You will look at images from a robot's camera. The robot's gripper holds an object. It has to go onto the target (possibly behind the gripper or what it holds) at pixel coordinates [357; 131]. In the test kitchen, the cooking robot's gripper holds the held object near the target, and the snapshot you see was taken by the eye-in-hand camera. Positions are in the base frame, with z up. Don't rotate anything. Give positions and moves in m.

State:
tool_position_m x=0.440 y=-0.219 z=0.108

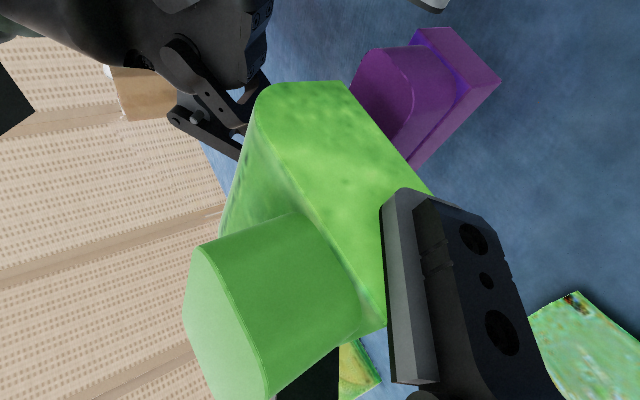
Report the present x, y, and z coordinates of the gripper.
x=0.440 y=-0.219 z=0.108

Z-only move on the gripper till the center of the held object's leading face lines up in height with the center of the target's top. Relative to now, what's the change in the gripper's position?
x=0.000 y=0.000 z=-0.018
